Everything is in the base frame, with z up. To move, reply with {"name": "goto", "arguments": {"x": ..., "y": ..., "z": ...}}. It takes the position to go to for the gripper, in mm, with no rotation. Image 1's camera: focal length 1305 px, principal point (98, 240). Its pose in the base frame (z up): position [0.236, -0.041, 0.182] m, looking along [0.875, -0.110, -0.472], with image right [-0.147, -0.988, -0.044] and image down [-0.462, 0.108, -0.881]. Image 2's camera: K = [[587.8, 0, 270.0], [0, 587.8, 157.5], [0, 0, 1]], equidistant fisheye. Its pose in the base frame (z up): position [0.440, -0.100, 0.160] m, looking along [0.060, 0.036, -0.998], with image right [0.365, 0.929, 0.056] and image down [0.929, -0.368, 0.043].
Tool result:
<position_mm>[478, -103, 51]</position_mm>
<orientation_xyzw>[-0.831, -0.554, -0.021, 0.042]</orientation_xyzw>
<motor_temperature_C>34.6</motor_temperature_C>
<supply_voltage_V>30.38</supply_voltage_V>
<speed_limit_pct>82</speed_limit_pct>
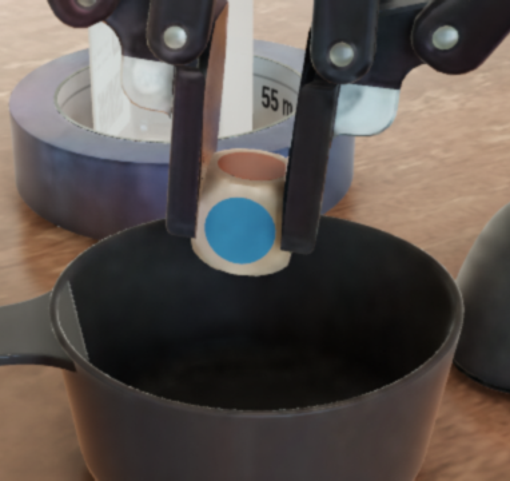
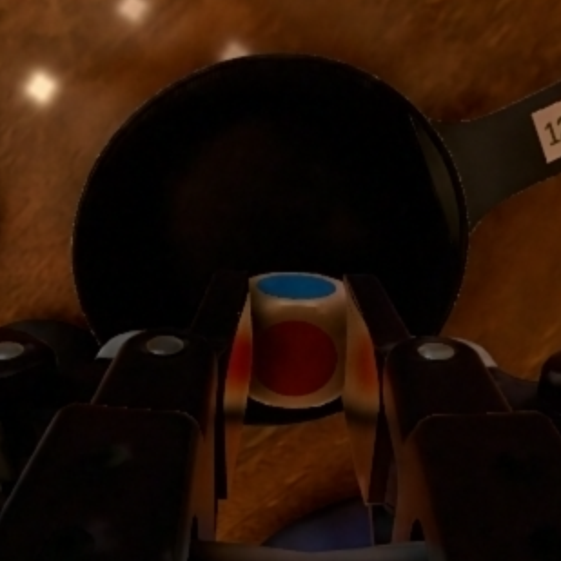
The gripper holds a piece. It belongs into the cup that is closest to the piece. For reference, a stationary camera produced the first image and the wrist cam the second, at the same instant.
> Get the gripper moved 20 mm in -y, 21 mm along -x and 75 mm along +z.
{"name": "goto", "arguments": {"x": 457, "y": -123, "z": 126}}

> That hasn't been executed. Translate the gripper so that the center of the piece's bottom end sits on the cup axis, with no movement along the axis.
{"name": "goto", "arguments": {"x": 464, "y": -102, "z": 51}}
